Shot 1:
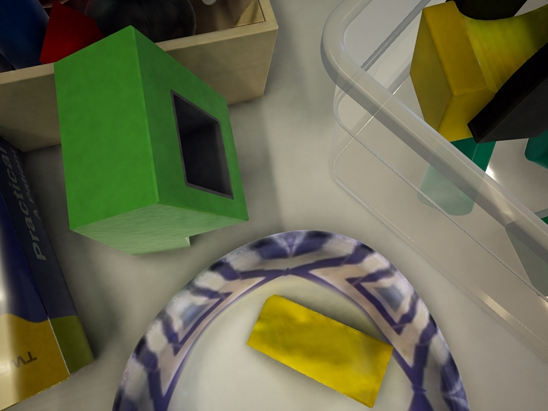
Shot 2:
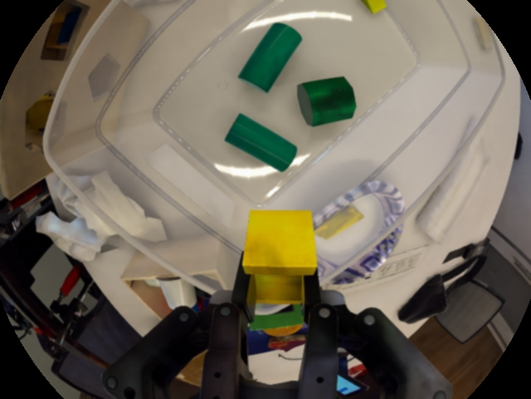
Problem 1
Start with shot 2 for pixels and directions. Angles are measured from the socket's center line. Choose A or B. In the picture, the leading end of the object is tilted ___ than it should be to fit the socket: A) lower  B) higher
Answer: A

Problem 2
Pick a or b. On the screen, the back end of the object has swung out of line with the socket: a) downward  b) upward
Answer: b

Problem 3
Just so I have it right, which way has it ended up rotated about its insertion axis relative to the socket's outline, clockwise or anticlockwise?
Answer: Clockwise

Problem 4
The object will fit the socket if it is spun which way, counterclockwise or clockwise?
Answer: counterclockwise

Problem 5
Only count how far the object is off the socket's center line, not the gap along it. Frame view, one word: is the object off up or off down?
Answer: up

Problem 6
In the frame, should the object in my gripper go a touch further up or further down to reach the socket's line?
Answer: down

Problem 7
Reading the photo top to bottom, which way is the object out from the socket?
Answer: Toward the top

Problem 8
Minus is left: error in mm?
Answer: 0.6 mm

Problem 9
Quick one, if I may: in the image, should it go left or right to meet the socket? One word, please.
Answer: left

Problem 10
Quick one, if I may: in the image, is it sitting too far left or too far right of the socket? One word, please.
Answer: right
